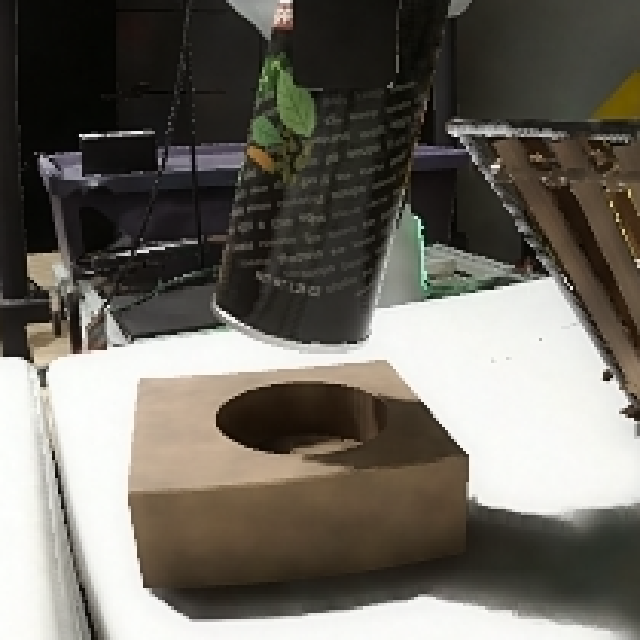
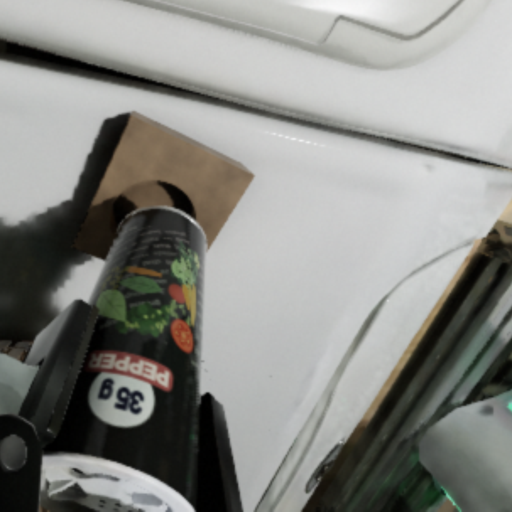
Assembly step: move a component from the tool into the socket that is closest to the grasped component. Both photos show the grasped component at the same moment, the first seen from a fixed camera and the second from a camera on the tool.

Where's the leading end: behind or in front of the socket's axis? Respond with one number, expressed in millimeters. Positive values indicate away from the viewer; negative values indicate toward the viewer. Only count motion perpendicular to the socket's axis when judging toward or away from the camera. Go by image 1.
3

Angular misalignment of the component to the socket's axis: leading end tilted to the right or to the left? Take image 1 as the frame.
Left

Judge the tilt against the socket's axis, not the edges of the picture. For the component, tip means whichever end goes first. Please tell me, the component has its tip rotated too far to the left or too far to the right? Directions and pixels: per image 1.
Too far to the left.

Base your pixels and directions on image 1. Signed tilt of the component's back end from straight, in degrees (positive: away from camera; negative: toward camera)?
-2°
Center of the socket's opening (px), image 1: (302, 414)
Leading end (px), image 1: (290, 321)
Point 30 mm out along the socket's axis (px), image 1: (298, 303)
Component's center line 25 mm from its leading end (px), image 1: (312, 225)
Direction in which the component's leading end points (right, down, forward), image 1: [-0.23, 0.96, 0.12]
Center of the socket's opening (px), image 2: (152, 221)
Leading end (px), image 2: (160, 243)
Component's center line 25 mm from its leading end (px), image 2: (151, 283)
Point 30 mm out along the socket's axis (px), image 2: (153, 249)
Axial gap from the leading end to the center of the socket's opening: 25 mm
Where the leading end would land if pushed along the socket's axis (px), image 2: (159, 221)
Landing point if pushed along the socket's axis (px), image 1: (294, 410)
